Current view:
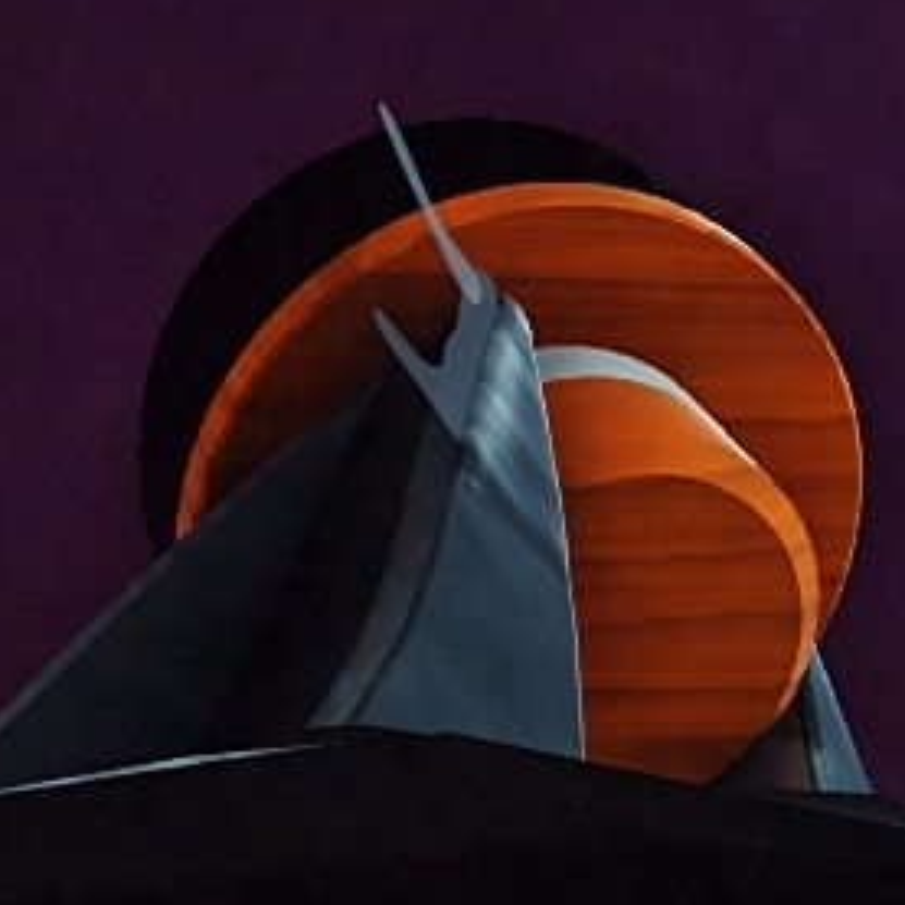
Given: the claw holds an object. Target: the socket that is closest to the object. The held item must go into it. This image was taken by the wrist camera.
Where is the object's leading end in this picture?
[516, 515]

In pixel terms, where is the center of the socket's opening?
[466, 447]

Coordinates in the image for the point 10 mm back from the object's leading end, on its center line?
[583, 596]

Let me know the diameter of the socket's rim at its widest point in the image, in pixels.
657

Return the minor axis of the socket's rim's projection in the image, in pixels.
629

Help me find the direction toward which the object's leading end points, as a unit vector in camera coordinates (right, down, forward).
[-0.31, -0.40, 0.86]

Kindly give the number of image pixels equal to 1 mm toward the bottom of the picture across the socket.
17.5

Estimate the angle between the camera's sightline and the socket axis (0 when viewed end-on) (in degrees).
15

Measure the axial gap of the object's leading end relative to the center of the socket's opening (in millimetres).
19.1

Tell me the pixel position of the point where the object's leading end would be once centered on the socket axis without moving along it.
[533, 519]

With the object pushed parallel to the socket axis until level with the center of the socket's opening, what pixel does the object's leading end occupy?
[451, 443]

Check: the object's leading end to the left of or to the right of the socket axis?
Left

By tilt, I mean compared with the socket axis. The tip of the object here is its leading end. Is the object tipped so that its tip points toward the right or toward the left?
Its tip points toward the left.

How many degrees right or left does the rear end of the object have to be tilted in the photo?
8° left.

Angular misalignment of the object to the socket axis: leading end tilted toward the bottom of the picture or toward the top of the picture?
Up

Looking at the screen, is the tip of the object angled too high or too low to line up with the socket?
Too high
